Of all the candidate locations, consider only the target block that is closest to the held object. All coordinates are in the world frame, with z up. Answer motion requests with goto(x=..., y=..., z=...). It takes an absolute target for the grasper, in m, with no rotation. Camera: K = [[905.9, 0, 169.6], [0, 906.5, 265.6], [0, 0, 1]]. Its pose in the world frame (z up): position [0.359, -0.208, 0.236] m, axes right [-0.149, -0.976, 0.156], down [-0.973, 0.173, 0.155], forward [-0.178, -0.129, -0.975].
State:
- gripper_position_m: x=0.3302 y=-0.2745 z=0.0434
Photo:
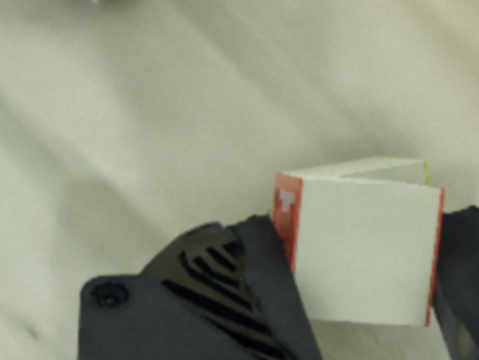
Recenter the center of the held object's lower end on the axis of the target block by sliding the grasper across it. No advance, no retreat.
goto(x=0.3299, y=-0.2861, z=0.0434)
